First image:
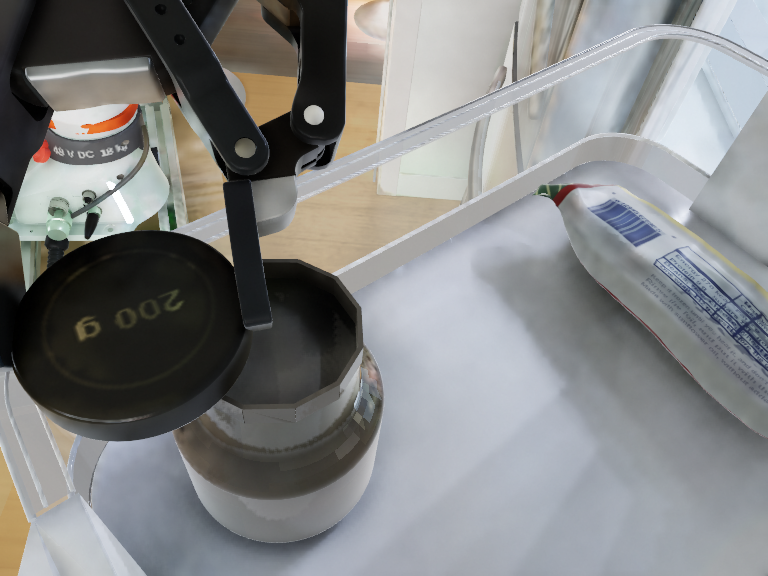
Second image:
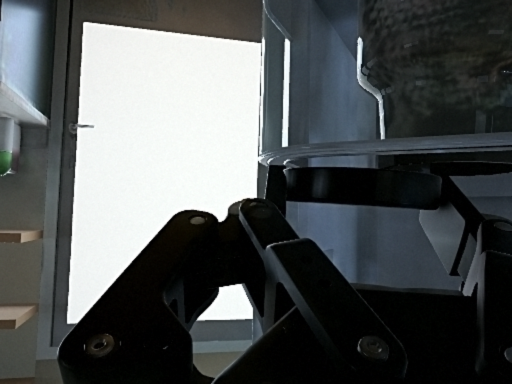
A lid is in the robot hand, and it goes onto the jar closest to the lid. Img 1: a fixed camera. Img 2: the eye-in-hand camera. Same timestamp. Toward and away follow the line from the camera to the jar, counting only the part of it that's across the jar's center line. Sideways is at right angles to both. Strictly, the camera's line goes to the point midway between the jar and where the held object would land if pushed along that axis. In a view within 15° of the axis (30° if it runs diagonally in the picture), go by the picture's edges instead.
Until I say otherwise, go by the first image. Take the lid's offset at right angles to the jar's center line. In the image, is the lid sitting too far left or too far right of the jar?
Left
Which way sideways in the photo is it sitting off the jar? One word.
left
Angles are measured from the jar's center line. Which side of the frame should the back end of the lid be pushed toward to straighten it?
Right
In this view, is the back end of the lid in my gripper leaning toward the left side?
Yes
